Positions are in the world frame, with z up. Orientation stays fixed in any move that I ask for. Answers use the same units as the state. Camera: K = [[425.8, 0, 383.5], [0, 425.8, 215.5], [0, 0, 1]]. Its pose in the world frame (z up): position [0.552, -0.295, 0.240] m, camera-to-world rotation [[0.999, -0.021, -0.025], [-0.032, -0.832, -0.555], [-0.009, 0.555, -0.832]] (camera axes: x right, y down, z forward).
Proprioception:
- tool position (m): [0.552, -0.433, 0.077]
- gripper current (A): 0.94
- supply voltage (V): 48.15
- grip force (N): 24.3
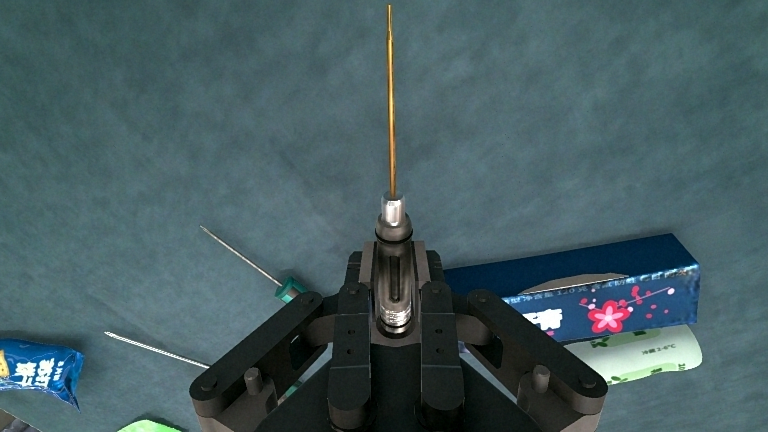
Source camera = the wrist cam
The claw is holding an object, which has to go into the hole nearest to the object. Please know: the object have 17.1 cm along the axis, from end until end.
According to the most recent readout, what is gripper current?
0.94 A
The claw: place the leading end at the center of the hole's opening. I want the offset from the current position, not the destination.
[0.000, -0.001, -0.001]
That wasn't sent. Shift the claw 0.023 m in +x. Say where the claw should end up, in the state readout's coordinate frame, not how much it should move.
[0.575, -0.433, 0.077]
